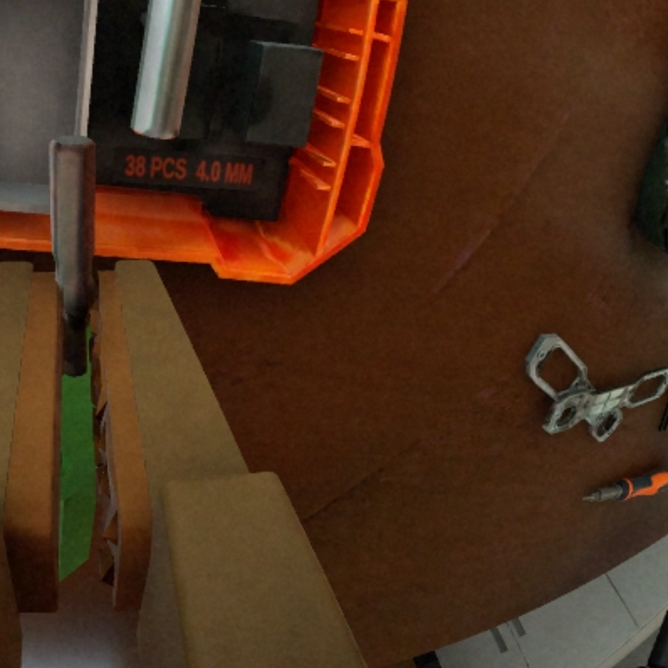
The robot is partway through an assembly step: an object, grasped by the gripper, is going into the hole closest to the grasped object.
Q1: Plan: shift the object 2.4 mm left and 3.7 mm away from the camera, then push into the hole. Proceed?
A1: Not yet. Swing the object's back end 4° right, pivoting on its leading end. Then make that move, and slide it straight in.
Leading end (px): [75, 371]
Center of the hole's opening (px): [51, 464]
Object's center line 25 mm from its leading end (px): [72, 168]
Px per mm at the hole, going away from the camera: 4.9
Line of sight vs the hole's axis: 42°
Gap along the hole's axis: 21.1 mm
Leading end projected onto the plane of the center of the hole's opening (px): [67, 484]
